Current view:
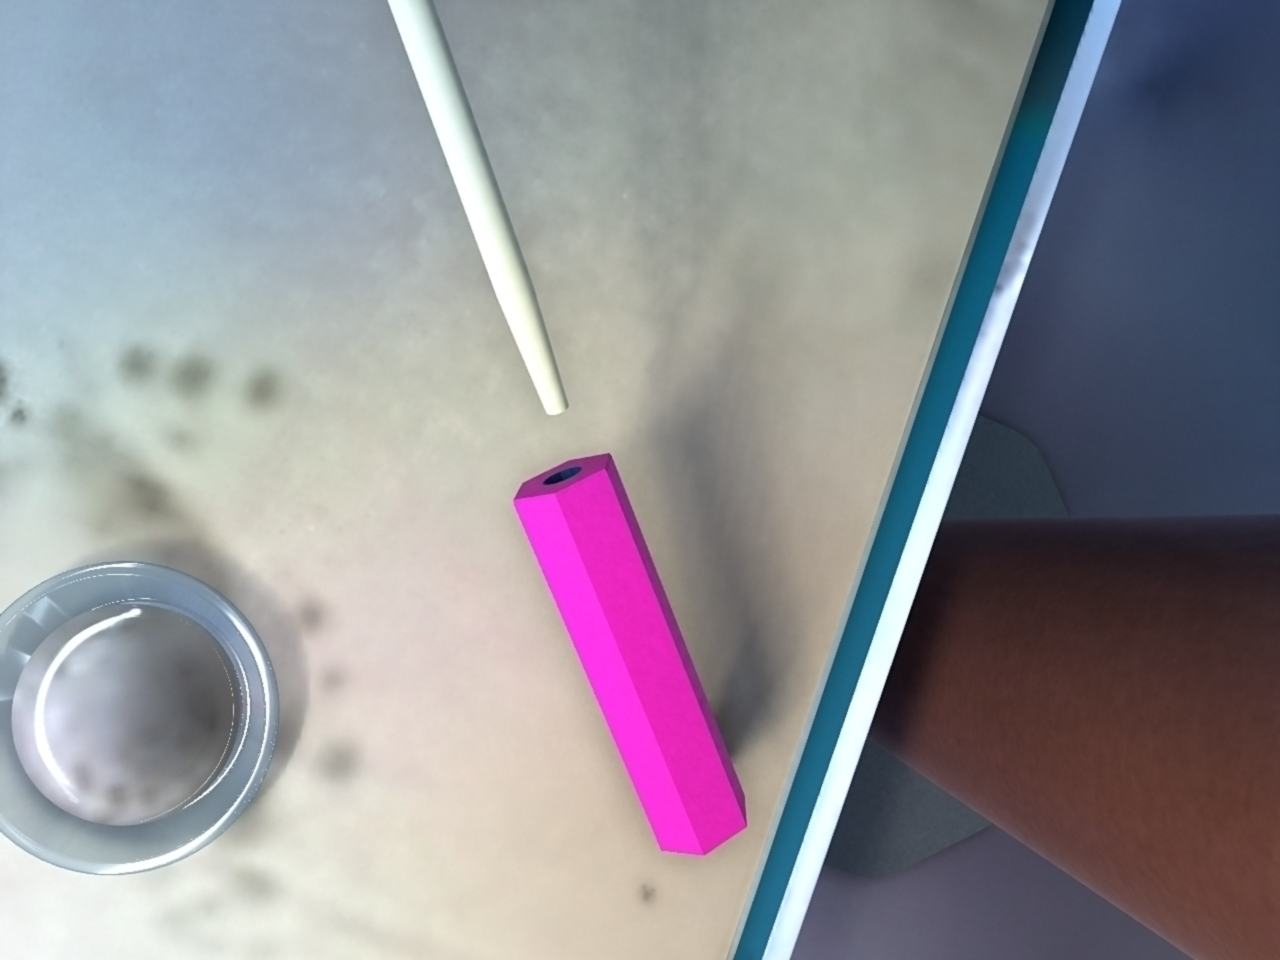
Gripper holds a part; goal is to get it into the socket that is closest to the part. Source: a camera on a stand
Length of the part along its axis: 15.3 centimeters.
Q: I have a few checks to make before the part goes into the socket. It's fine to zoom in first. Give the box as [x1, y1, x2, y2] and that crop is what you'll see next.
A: [350, 160, 700, 510]
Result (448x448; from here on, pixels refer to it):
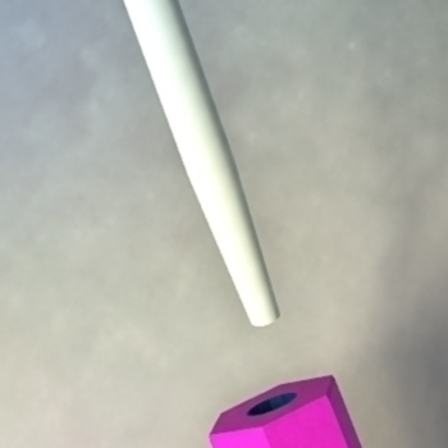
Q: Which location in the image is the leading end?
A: (266,321)
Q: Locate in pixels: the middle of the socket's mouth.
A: (271,404)
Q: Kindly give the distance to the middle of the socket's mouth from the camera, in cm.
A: 14.3 cm
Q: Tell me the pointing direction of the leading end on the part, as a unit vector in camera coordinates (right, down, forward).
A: [0.27, 0.82, 0.50]
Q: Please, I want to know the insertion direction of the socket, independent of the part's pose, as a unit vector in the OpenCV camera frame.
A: [0.35, 0.90, 0.26]
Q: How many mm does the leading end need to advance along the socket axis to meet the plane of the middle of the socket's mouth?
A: 9.1 mm
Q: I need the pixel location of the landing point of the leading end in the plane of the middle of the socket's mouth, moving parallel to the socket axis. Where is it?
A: (297,398)
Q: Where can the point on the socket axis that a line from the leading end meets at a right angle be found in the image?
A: (240,328)
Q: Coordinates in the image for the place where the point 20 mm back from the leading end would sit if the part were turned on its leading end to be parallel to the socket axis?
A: (195,143)
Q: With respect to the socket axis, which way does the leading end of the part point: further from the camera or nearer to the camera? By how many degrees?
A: 15° further
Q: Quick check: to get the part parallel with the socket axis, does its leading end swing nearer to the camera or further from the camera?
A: Nearer
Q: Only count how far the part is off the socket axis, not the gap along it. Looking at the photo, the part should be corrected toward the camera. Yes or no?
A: No
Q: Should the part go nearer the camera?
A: No
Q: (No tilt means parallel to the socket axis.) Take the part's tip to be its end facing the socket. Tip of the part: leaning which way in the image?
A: Left
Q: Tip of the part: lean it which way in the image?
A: Right
